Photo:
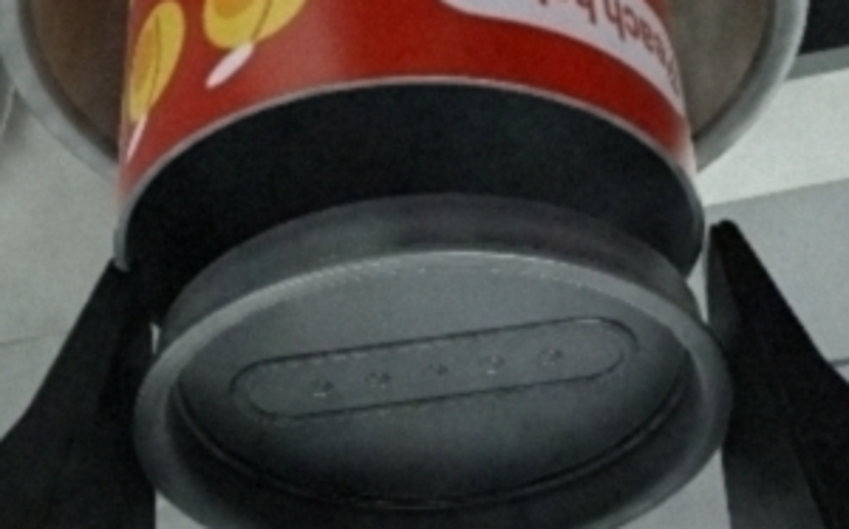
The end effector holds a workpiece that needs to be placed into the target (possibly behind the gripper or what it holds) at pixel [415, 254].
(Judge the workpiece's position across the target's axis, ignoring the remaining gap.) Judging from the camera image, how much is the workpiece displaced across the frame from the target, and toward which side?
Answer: 1.3 mm toward the right

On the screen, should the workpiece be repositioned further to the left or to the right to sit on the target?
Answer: It should be repositioned further to the left.

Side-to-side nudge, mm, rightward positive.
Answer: -1.3 mm

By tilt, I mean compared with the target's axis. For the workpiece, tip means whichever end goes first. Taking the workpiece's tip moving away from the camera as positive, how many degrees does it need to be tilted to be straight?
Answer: -5°

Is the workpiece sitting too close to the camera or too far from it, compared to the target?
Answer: Too far

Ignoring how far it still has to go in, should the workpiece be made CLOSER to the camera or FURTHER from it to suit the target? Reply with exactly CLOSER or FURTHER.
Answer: CLOSER
